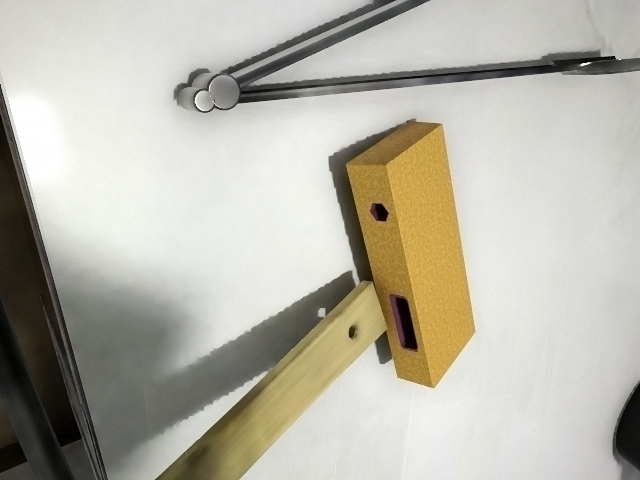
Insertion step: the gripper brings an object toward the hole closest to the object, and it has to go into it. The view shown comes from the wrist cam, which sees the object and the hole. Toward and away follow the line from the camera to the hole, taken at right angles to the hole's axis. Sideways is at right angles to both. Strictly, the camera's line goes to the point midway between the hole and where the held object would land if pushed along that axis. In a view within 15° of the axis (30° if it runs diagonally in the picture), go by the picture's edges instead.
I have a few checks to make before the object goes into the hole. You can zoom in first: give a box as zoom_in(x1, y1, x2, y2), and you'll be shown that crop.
zoom_in(210, 220, 470, 480)
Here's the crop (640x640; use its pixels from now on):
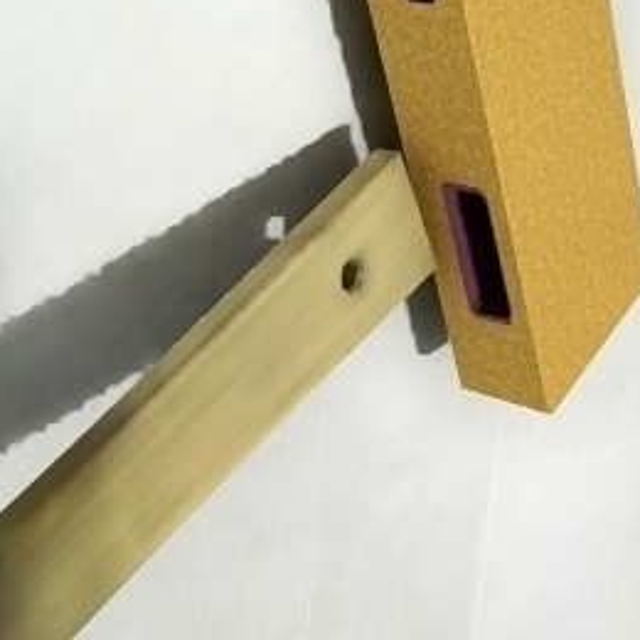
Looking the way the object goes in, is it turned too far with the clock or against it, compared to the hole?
Against it
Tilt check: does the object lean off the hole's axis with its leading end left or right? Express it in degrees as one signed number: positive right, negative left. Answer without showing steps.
0.4
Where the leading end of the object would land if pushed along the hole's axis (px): [415, 201]
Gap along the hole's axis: 2 mm
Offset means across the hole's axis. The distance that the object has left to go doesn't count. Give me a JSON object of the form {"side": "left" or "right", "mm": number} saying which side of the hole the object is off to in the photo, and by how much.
{"side": "left", "mm": 14}
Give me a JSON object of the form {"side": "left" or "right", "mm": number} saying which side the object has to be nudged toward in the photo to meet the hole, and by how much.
{"side": "right", "mm": 14}
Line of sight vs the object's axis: 51.4°
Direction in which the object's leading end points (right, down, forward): [0.62, -0.48, 0.62]
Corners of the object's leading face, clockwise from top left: [376, 145], [405, 149], [440, 268], [411, 262]
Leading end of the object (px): [408, 207]
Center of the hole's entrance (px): [478, 254]
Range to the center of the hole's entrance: 23.9 cm
